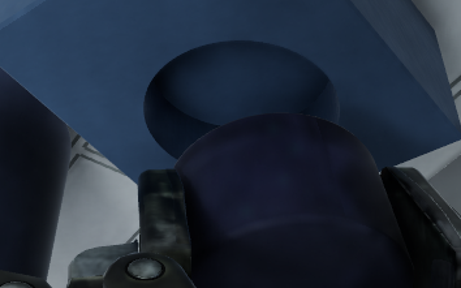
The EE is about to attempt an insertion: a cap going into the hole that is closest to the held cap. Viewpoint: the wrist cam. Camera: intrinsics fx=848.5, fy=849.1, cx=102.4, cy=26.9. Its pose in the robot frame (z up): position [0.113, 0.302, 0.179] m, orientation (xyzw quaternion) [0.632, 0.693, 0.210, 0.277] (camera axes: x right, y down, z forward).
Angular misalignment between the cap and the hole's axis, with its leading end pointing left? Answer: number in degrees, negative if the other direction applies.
7

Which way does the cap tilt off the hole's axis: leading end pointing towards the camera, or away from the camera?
Away

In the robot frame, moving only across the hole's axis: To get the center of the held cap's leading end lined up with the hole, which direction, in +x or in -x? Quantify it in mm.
+x, 1.9 mm

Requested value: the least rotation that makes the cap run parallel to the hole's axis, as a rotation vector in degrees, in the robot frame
[6, 6, 0]

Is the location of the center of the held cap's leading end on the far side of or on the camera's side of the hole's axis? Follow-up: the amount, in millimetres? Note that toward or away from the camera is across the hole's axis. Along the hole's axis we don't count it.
Camera's side, 0.9 mm

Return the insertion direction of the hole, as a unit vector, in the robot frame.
[0.00, 0.00, -1.00]

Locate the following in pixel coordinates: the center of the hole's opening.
[239, 113]

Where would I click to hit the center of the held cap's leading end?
[270, 190]

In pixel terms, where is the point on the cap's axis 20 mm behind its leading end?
[287, 270]

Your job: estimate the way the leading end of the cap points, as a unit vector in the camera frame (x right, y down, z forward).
[0.01, -0.56, 0.83]

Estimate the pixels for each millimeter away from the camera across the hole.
3.1

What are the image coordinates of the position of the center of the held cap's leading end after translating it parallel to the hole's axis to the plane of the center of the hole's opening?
[267, 110]
